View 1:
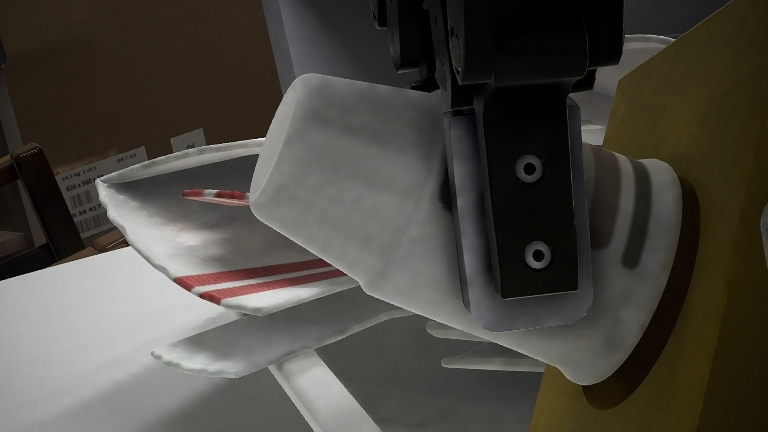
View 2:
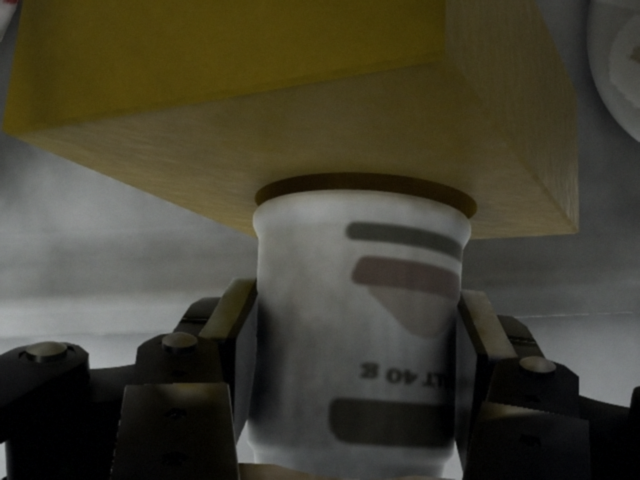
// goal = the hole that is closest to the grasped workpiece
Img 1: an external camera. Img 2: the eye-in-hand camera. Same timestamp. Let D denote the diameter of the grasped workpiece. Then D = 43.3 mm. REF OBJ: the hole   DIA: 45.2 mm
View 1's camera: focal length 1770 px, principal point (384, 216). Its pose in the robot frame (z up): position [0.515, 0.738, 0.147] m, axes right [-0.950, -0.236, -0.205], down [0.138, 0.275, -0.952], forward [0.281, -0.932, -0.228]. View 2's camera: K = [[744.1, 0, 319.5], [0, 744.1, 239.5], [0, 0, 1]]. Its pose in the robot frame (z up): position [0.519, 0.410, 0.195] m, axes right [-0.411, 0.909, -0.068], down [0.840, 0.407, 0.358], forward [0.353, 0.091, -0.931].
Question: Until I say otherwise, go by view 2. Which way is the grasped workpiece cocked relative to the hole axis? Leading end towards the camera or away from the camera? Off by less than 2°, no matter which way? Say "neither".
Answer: neither

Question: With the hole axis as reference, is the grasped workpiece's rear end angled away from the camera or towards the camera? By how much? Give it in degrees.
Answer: towards, 0.2°
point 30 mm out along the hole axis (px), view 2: (357, 354)
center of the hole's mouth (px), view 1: (637, 292)
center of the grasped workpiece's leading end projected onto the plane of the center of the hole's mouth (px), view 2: (362, 204)
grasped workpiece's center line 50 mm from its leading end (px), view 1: (373, 179)
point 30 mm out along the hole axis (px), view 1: (488, 237)
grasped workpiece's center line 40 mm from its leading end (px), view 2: (350, 424)

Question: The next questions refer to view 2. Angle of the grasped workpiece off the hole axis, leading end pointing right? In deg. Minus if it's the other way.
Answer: 0.1

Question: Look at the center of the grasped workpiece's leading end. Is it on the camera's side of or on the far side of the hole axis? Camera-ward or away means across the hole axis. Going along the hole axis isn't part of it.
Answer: camera's side
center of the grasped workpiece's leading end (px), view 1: (624, 274)
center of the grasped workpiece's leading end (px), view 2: (361, 220)
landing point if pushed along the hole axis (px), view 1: (641, 280)
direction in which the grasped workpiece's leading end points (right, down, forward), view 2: [0.06, -0.97, 0.23]
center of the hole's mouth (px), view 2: (364, 207)
